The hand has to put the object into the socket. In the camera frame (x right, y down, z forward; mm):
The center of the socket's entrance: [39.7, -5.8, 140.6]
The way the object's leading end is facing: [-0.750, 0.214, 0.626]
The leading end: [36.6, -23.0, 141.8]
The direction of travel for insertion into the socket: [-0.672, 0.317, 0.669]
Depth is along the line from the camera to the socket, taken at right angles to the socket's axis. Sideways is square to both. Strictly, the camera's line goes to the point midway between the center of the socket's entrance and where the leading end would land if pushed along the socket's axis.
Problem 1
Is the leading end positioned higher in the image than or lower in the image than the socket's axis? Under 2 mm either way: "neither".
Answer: Higher

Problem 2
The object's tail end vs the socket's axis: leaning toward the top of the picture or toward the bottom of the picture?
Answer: Down

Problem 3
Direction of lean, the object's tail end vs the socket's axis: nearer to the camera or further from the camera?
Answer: Further
